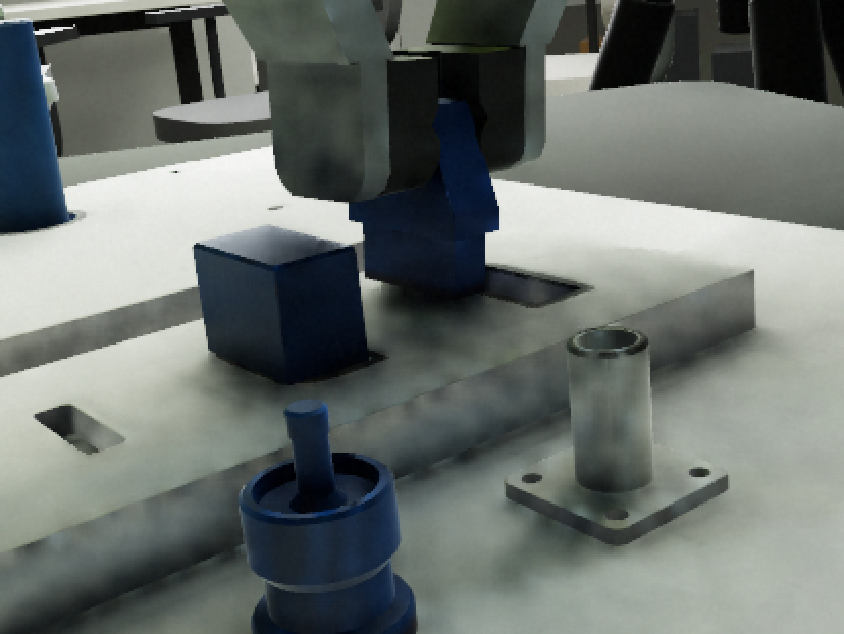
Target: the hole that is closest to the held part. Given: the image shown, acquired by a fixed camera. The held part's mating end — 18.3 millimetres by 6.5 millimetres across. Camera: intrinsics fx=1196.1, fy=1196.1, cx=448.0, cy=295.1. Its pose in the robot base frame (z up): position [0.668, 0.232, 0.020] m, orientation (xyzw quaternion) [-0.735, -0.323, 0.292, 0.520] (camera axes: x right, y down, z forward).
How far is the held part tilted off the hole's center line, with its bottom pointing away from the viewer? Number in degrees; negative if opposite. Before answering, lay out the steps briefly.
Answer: Bottom at (423, 284)
10 mm back along its center line: (422, 216)
If it were straight, that would be at (416, 217)
The difference has a component of 0.2 px away from the viewer
At about 1.59 px/mm, that's 0.2 / 1.59 = 0.1 mm
Its upper end leans asin(0.1 / 10) = 1° that way, so its bottom points toward the viewer
Answer: -1

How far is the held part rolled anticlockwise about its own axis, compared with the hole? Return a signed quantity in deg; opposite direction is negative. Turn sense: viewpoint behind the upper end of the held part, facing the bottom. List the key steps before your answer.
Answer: Across its bottom, its midline runs from (379, 273) to (470, 295)
Matched to the hole, that would run from (386, 272) to (463, 297)
So it's rolled about 9° anticlockwise
Answer: 9

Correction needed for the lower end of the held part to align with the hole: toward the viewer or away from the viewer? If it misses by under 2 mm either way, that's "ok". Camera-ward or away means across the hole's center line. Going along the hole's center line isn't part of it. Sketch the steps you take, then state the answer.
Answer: Bottom at (423, 284), hole at (510, 283)
Gap along the axis ≈ 1.0 mm
Pushed straight in, it lands at (424, 290)
Its miss has a component of 0.7 px away from the viewer
Scale that way ≈ 1.95 px/mm
Offset = 0.7 / 1.95 = 0.4 mm
Answer: ok

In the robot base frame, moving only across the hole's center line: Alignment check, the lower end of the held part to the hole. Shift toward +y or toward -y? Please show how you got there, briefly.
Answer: Move to the right ≈ 12.5 mm, along [0.61, 0.79, 0.00]
Move away from the viewer ≈ -0.4 mm, along [-0.79, 0.61, 0.00]
y: 12.5 × 0.79 + -0.4 × 0.61 = 9.6 mm
Answer: +y

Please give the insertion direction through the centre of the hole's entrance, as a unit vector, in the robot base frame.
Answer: [0.00, 0.00, -1.00]

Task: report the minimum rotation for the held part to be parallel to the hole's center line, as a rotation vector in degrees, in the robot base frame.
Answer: [4, -2, 0]

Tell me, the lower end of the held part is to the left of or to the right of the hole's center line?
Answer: left

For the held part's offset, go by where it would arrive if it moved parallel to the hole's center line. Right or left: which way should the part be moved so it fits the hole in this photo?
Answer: right

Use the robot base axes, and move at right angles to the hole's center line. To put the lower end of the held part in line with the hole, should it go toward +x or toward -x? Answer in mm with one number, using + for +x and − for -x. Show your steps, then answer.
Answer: Move to the right ≈ 12.5 mm, along [0.61, 0.79, 0.00]
Move away from the viewer ≈ -0.4 mm, along [-0.79, 0.61, 0.00]
x: 12.5 × 0.61 + -0.4 × -0.79 = 7.9 mm
Answer: 7.9

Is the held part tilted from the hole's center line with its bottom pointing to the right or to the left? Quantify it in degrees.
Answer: 5° left

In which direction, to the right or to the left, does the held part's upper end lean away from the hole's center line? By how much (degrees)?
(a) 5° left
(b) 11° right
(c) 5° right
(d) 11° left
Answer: c

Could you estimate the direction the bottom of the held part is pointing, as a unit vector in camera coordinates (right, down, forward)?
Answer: [0.01, 0.96, 0.28]

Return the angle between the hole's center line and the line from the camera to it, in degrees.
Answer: 74

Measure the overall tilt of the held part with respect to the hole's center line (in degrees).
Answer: 5
